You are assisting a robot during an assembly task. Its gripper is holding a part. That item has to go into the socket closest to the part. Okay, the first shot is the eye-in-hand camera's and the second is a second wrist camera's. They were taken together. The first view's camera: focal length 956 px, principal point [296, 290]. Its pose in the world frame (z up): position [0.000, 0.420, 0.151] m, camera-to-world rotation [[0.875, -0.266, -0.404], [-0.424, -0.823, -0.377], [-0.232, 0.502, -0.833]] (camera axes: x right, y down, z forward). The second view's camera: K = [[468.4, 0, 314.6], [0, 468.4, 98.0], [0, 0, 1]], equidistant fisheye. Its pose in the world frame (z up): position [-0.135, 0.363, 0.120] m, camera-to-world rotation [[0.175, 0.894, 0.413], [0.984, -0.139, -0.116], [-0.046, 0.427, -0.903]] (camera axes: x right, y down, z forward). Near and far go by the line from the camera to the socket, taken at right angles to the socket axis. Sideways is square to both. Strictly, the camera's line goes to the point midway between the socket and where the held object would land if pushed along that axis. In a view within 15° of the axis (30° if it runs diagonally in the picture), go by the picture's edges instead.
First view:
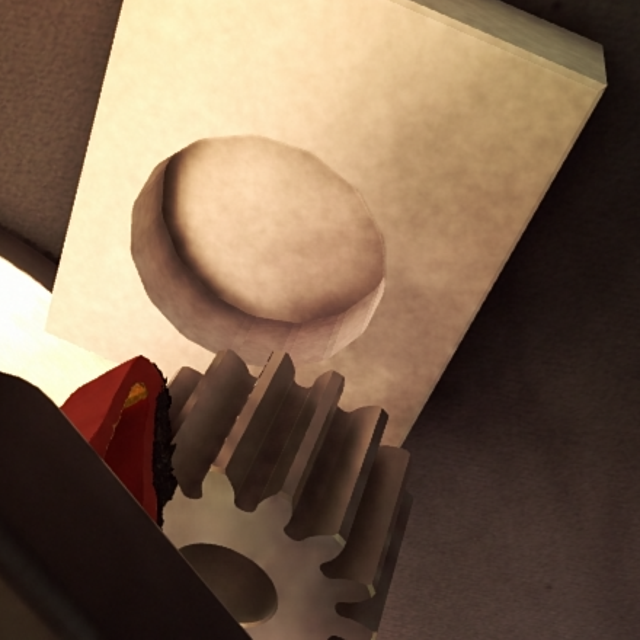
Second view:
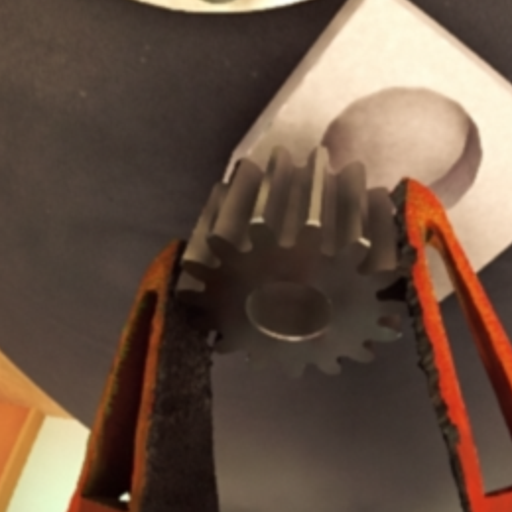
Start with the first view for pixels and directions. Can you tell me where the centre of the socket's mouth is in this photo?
[254, 259]
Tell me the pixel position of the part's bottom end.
[279, 459]
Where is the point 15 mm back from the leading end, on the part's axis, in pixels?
[247, 529]
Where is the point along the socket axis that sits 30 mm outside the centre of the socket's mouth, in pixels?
[195, 362]
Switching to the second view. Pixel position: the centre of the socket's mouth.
[401, 163]
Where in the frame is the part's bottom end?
[301, 228]
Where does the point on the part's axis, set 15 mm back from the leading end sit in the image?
[295, 273]
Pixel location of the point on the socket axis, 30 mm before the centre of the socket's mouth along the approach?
[416, 242]
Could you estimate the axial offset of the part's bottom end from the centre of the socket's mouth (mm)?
22
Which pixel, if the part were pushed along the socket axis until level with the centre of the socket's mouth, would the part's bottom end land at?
[307, 172]
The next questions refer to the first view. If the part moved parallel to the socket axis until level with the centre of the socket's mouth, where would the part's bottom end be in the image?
[311, 377]
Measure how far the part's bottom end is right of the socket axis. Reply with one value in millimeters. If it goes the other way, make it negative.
17
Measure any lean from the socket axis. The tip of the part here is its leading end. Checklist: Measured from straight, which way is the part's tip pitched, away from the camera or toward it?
The tip is pitched 2.9° toward the camera.
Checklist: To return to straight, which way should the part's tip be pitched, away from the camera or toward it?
The tip should be pitched 2.9° away from the camera.
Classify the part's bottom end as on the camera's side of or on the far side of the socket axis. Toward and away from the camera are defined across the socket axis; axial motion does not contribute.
Far side
